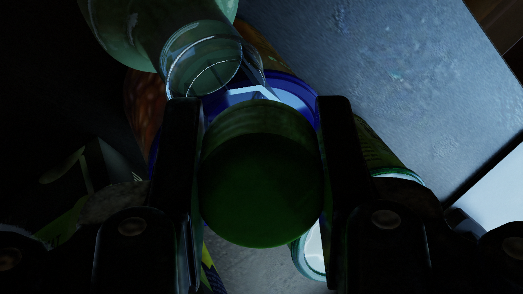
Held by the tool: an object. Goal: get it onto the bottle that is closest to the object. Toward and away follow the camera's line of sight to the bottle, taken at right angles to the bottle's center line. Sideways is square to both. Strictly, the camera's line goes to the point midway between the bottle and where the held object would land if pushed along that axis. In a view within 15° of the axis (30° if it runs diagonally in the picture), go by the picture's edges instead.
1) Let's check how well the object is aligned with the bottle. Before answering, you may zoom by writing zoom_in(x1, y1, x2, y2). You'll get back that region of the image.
zoom_in(160, 70, 350, 260)
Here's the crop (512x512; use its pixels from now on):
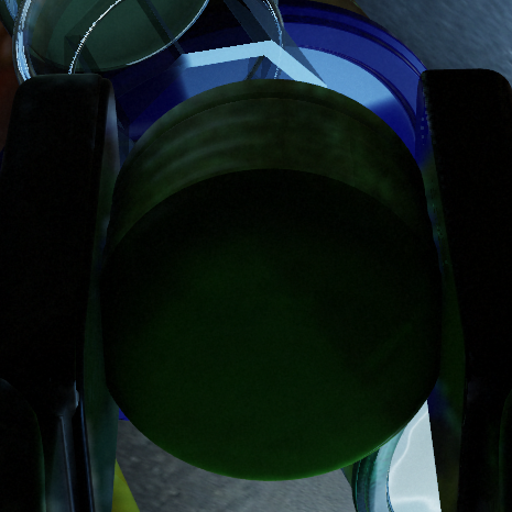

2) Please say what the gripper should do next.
Tilt the object's back end 13° right and 24° away from the camera, pivoting on its leading end. Then guide it straight on.

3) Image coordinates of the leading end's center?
(270, 227)

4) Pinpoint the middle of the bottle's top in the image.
(220, 142)

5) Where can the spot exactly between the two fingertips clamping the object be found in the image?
(266, 171)

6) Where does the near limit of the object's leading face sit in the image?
(201, 90)

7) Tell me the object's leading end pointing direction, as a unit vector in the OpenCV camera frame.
[0.00, -0.42, 0.91]

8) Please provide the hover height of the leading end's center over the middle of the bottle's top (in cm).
1.2

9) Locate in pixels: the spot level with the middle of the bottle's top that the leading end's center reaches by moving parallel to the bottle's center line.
(216, 143)
